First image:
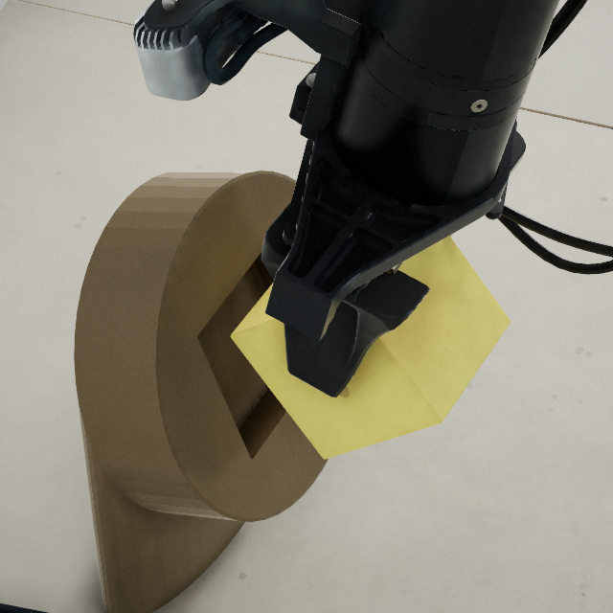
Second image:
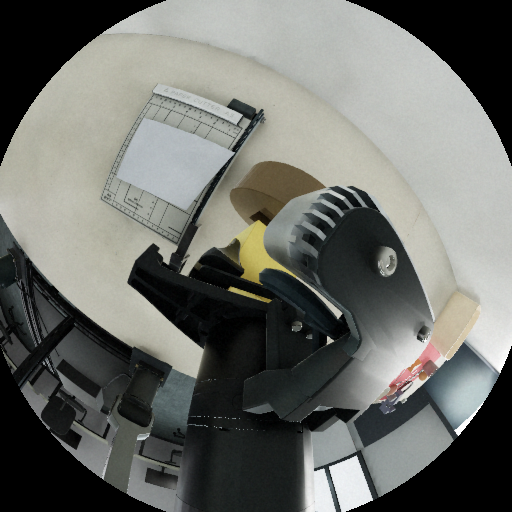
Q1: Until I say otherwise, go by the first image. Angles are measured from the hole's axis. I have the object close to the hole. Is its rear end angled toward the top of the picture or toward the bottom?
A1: Top

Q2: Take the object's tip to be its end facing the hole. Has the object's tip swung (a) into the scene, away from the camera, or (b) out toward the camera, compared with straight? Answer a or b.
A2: a

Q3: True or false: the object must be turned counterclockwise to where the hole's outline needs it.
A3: True

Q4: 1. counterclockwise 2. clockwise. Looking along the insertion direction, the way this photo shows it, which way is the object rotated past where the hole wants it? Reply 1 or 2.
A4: 2

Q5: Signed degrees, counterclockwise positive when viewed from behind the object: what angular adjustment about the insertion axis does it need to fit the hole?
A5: +3
